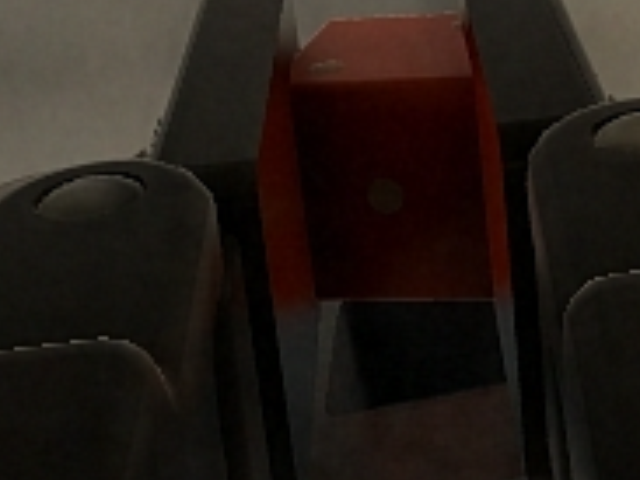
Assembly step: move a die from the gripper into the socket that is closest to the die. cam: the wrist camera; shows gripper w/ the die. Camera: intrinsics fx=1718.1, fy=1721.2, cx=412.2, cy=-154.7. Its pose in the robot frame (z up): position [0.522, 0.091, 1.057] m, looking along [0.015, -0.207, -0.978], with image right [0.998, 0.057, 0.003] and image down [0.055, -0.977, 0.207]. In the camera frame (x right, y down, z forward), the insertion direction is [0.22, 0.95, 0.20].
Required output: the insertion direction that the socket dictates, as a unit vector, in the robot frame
[0.28, -0.96, 0.00]

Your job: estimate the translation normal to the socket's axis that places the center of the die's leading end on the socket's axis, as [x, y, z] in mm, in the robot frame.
[0.2, 0.1, -0.1]

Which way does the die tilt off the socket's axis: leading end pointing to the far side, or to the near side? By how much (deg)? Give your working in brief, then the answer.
Leading end at (425,254)
10 mm back along its center line: (409,126)
If it were straight, that would be at (395,129)
The difference has a component of 0.2 px to the far side
At about 4.96 px/mm, that's 0.2 / 4.96 = 0.0 mm
Its back end leans asin(0.0 / 10) = 0° that way
Answer: 0 degrees

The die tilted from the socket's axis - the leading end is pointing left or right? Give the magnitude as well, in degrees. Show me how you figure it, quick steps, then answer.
Leading end at (425,254)
10 mm back along its center line: (409,126)
If it were straight, that would be at (395,129)
The difference has a component of 14.3 px right
At about 13.87 px/mm, that's 14.3 / 13.87 = 1.0 mm
Its back end leans asin(1.0 / 10) = 6° that way, so its leading end points left
Answer: Left, 6 degrees

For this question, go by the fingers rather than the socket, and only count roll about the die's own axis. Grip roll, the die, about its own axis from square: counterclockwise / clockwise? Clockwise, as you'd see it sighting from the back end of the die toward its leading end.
Clockwise

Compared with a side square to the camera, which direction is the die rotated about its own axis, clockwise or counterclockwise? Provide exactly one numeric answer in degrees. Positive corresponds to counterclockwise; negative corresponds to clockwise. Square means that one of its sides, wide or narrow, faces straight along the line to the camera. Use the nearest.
-16

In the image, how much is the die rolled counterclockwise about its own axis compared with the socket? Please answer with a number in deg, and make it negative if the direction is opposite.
-12
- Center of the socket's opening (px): (448,332)
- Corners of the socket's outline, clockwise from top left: (339,299), (559,255), (574,371), (321,420)
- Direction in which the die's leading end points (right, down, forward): [0.12, 0.97, 0.19]

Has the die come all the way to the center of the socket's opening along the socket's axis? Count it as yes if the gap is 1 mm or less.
No
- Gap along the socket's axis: 6.4 mm
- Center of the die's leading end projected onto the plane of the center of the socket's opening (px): (445,333)
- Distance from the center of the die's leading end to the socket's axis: 0.2 mm
